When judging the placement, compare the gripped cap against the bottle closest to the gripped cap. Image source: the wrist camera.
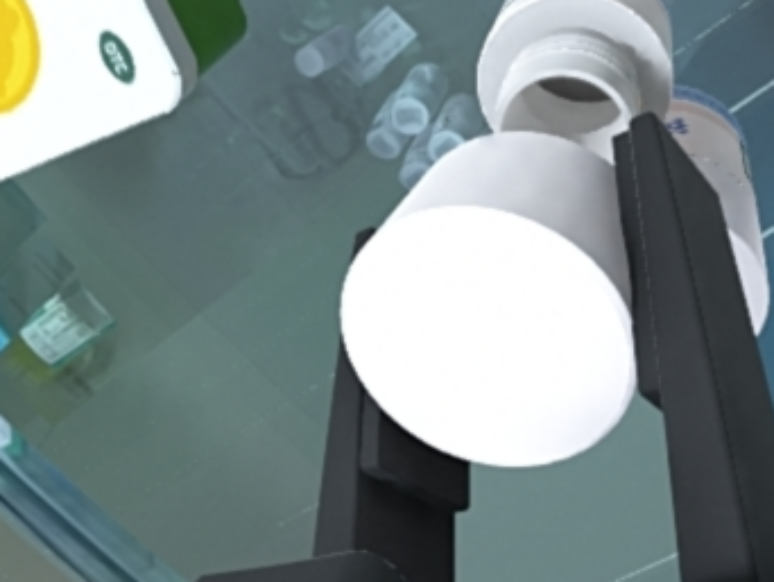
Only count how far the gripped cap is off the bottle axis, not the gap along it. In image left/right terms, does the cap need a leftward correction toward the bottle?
No

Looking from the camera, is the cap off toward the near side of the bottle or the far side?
Far side

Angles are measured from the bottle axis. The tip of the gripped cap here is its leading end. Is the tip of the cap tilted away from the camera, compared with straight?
Yes

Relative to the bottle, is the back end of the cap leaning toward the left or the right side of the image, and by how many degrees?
Toward the left side, 7.6 degrees
